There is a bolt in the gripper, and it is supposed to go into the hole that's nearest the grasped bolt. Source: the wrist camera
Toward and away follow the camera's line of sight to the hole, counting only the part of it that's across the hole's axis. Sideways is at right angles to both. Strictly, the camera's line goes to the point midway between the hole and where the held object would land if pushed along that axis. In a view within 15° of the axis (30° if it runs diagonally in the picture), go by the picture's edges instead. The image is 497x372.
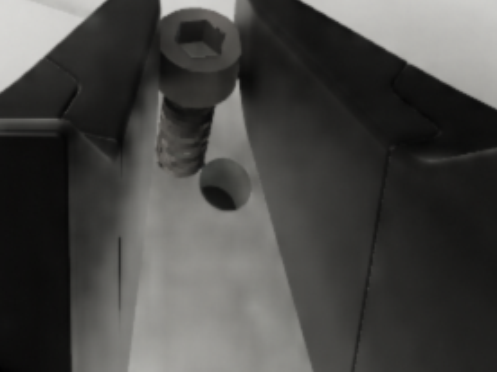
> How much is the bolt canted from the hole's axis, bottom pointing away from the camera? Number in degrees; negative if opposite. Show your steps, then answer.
Bottom at (179, 155)
20 mm back along its center line: (193, 75)
If it were straight, that would be at (197, 102)
The difference has a component of 24.2 px further from the camera
At about 6.11 px/mm, that's 24.2 / 6.11 = 4.0 mm
Its upper end leans asin(4.0 / 20) = 12° that way, so its bottom points nearer to the camera
Answer: -12
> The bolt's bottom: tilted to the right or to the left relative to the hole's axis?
right
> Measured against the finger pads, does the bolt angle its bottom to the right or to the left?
left
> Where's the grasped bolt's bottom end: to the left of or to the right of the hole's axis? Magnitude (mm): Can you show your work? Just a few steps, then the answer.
Bottom at (179, 155), hole at (225, 183)
Gap along the axis ≈ 9.4 mm
Pushed straight in, it lands at (172, 176)
Its miss has a component of 51.6 px to the left
Scale that way ≈ 5.89 px/mm
Offset = 51.6 / 5.89 = 8.8 mm
Answer: 8.8 mm left
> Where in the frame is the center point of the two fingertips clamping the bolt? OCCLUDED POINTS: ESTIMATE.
(188, 12)
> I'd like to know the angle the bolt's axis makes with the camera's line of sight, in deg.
35
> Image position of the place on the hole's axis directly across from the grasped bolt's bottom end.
(235, 163)
